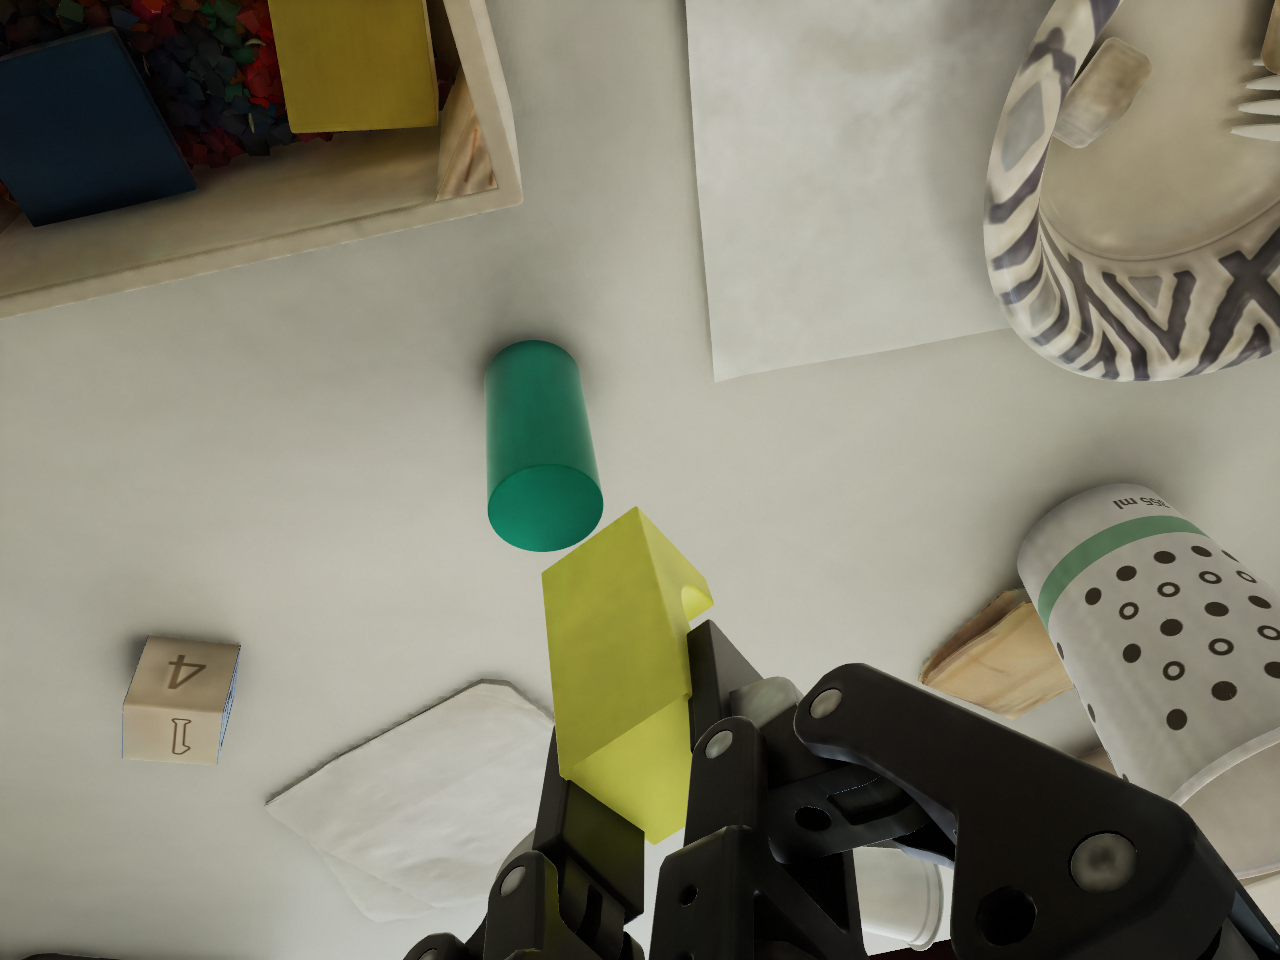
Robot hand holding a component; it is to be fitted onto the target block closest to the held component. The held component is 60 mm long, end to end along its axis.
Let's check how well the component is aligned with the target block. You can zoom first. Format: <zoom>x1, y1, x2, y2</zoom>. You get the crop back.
<zoom>360, 280, 850, 770</zoom>
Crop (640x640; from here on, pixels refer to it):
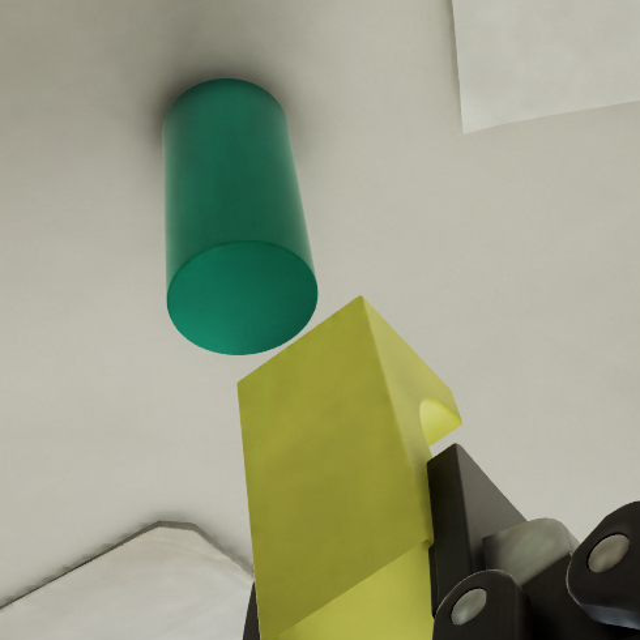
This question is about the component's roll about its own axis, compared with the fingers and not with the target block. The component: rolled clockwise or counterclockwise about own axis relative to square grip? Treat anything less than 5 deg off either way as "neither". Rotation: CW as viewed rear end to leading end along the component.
neither
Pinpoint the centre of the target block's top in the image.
x=243, y=301
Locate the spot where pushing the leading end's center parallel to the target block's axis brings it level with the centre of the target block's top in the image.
x=334, y=328
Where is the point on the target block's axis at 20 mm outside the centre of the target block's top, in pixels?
x=250, y=374
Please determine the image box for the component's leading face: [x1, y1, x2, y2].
[235, 293, 452, 472]
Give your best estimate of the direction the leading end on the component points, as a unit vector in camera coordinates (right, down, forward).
[-0.15, -0.51, 0.85]
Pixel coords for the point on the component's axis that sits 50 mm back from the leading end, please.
x=391, y=590
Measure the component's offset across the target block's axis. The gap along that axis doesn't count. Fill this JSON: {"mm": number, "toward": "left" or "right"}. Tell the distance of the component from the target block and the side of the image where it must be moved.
{"mm": 16.5, "toward": "left"}
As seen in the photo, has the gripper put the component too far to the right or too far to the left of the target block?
It has put it too far to the right.
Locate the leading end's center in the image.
x=345, y=387
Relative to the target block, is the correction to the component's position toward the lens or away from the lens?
Toward the lens
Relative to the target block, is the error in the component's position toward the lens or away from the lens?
Away from the lens
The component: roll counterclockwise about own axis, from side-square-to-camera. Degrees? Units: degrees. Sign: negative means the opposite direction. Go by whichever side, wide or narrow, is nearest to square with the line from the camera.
27.1
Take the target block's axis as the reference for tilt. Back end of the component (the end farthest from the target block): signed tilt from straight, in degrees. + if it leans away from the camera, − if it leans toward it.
-7.2°
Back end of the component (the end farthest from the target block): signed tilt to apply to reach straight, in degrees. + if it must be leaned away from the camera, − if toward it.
7.2°
